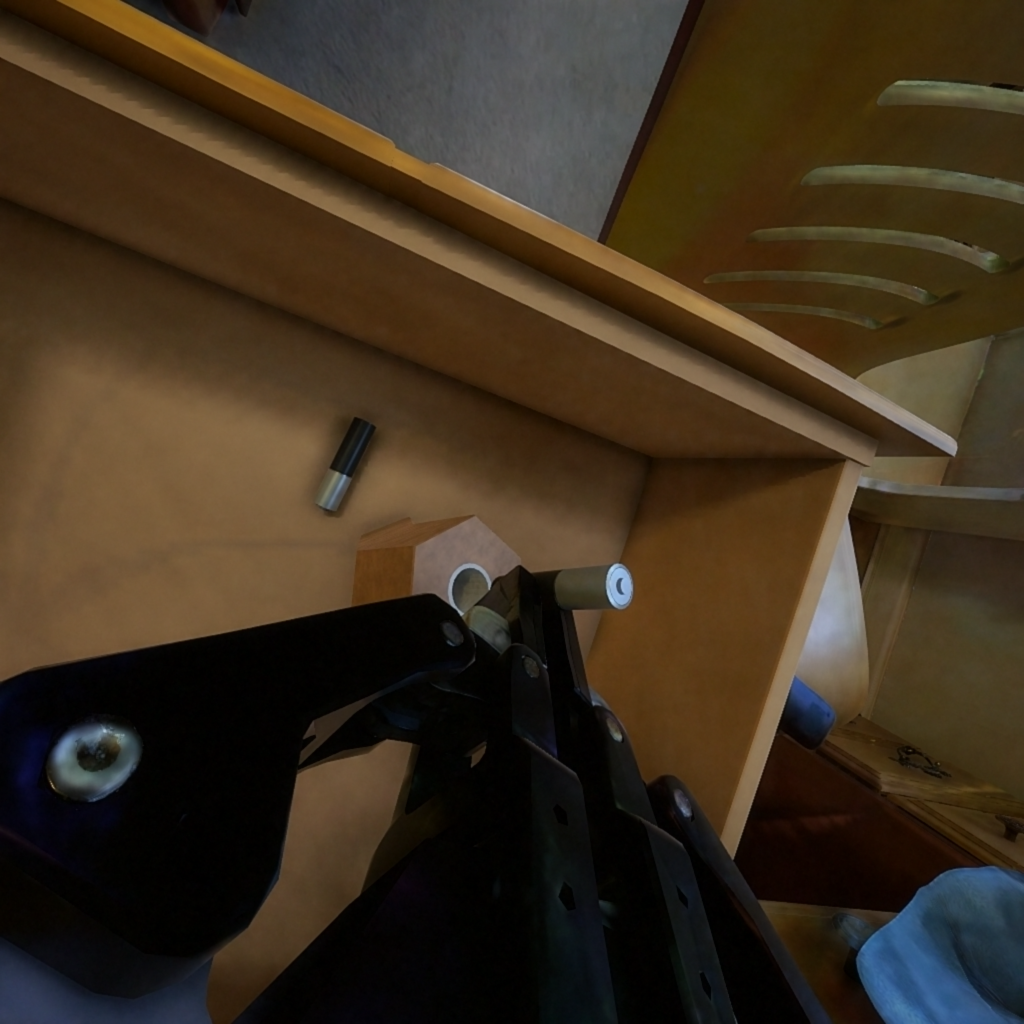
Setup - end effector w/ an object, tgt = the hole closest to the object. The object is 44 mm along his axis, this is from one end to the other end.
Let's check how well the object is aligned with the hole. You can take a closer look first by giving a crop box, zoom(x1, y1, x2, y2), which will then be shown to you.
zoom(310, 430, 590, 710)
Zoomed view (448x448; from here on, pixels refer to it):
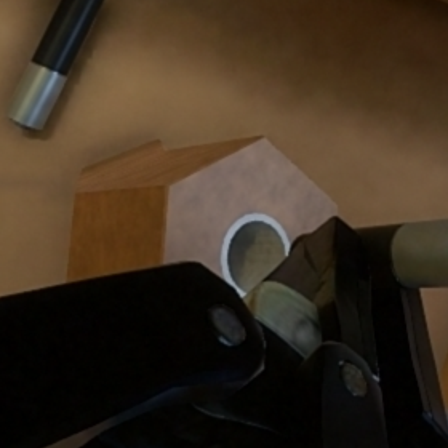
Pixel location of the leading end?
(307, 261)
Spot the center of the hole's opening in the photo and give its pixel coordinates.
(257, 257)
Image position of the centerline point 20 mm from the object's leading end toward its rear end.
(385, 257)
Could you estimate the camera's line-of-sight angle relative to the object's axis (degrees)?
40.8 degrees
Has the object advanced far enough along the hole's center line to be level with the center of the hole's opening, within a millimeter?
No
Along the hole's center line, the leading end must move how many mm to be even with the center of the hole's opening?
24 mm
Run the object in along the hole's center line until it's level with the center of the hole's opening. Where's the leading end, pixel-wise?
(234, 258)
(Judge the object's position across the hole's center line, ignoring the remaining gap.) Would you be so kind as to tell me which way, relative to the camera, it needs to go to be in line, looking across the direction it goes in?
Away from the camera
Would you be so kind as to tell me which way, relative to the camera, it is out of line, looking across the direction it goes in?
Toward the camera
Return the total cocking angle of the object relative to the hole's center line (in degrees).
3.6 degrees
